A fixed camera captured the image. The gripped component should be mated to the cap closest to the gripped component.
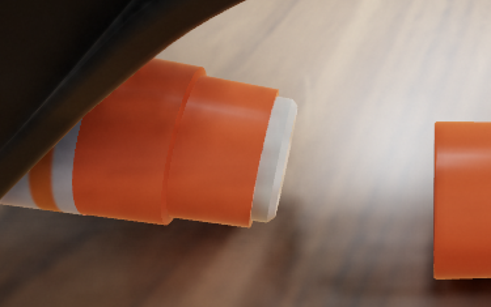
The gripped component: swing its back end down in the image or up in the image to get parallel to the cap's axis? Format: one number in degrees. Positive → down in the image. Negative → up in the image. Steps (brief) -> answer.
Leading end at (286, 160)
30 mm back along its center line: (90, 129)
If it were straight, that would be at (100, 161)
The difference has a component of 30.8 px up in the image
At about 6.23 px/mm, that's 30.8 / 6.23 = 4.9 mm
Its back end leans asin(4.9 / 30) = 9° that way, so its leading end points down in the image
Final answer: 9

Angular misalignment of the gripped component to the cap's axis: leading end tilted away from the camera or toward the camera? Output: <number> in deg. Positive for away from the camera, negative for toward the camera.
12
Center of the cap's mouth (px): (434, 198)
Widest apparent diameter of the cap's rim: 143 px
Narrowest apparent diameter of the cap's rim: 1 px
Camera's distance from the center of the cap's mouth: 10.8 cm
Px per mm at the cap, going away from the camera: 0.2
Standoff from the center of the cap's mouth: 24.8 mm
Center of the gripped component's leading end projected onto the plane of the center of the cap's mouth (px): (434, 160)
